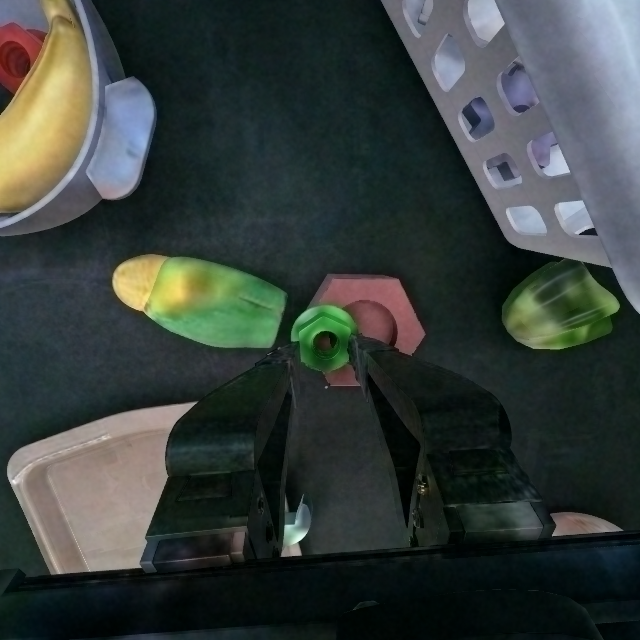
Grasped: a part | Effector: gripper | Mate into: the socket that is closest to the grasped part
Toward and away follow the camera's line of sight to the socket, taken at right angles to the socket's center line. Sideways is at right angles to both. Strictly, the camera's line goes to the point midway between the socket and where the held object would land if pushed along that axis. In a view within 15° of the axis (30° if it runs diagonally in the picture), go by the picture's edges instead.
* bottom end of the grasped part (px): (324, 338)
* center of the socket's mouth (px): (363, 334)
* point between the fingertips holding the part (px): (322, 342)
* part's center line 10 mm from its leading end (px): (325, 343)
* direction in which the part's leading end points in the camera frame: [-0.01, -0.17, 0.98]
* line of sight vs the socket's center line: 18°
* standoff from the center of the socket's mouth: 1.1 mm
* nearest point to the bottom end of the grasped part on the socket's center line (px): (364, 334)
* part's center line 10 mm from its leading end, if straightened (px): (326, 343)
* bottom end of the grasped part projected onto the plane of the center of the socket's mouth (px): (324, 337)
